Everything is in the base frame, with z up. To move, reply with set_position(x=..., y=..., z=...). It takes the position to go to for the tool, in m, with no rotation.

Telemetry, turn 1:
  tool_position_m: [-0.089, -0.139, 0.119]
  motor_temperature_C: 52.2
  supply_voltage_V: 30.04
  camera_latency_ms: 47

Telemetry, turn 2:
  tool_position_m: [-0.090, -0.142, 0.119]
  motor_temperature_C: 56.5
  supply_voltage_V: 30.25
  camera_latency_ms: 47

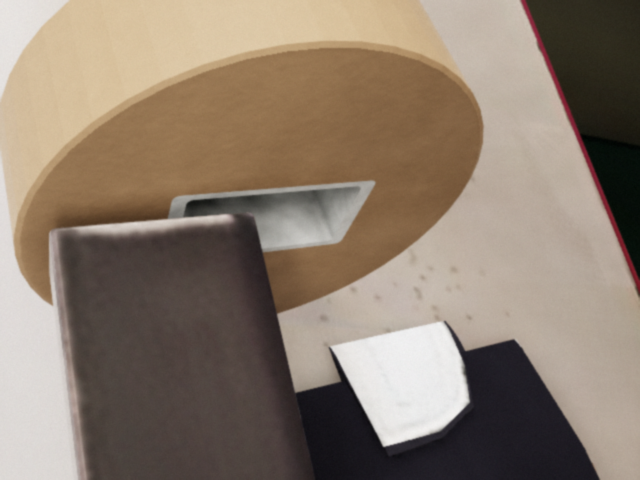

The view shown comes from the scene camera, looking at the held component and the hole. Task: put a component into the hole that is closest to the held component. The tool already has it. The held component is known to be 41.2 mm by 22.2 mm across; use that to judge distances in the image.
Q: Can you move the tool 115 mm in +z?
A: set_position(x=-0.090, y=-0.142, z=0.234)
